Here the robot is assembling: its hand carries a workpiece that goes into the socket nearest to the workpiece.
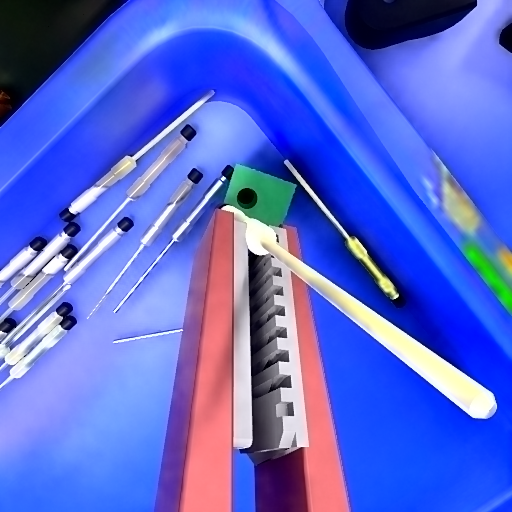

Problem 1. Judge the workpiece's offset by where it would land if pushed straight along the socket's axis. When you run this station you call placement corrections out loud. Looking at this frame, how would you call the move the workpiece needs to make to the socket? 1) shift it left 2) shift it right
2

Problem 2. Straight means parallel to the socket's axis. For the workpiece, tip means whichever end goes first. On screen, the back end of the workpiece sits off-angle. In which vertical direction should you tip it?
Up

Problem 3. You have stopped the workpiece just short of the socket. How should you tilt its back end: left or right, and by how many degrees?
Left, 13°

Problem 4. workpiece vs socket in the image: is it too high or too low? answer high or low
low
